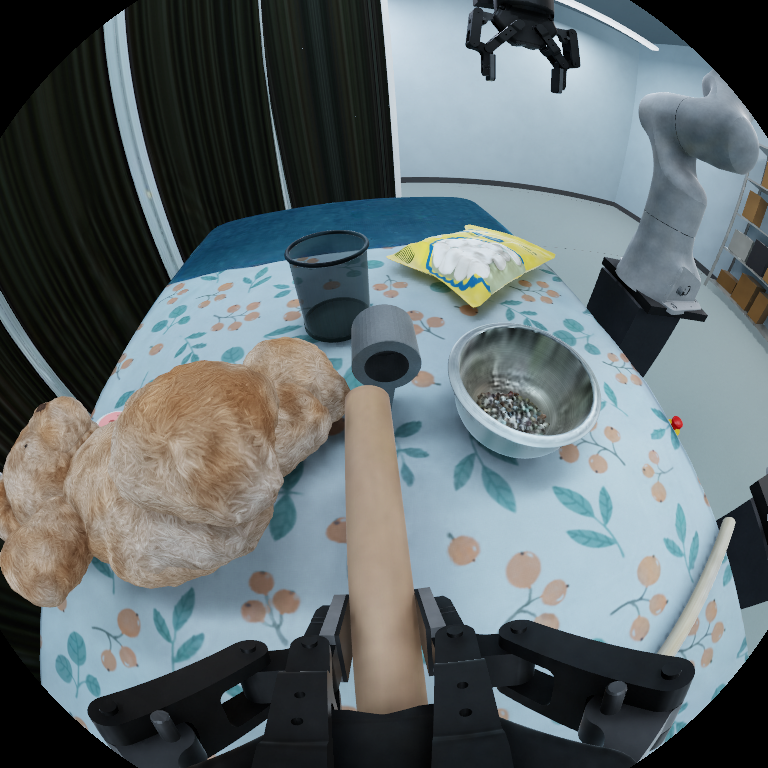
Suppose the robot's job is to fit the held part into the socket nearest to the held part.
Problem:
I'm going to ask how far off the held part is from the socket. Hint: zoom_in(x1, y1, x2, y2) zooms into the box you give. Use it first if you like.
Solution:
zoom_in(200, 280, 520, 600)
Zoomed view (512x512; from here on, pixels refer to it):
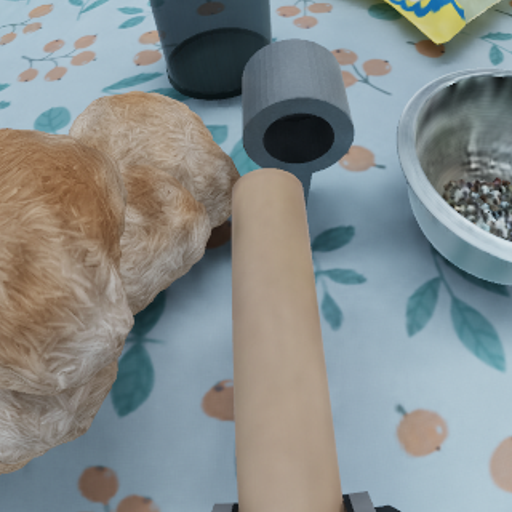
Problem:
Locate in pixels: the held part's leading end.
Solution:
[267, 192]
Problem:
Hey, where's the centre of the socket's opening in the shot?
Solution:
[298, 139]
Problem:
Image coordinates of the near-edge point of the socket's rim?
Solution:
[297, 113]
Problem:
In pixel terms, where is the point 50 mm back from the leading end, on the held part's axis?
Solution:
[275, 306]
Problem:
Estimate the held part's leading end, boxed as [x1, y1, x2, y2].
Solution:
[231, 166, 303, 215]
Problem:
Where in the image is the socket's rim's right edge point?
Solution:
[334, 136]
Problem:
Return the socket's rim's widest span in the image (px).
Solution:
72 px
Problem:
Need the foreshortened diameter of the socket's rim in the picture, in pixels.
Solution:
50 px
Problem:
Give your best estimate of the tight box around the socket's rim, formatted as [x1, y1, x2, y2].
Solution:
[262, 113, 334, 163]
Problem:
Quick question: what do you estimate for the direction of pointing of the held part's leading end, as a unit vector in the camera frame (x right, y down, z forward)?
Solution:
[-0.08, -0.69, 0.72]
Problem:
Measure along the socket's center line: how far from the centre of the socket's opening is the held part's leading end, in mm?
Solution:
32.8 mm
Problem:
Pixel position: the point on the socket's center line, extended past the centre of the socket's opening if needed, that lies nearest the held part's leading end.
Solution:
[305, 199]
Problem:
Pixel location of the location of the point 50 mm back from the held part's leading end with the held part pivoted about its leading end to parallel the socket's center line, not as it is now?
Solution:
[274, 312]
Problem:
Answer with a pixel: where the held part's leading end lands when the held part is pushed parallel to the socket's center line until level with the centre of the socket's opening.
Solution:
[264, 131]
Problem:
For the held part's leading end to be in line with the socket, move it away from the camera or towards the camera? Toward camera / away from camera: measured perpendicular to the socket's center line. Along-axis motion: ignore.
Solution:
away
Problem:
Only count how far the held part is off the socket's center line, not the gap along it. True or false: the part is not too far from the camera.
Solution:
True
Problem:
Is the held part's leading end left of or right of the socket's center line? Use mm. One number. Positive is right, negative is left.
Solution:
-14.4
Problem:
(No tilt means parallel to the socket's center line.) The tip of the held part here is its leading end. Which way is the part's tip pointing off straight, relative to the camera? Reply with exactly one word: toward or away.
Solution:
away
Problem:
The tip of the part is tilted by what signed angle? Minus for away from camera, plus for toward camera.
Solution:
-5°
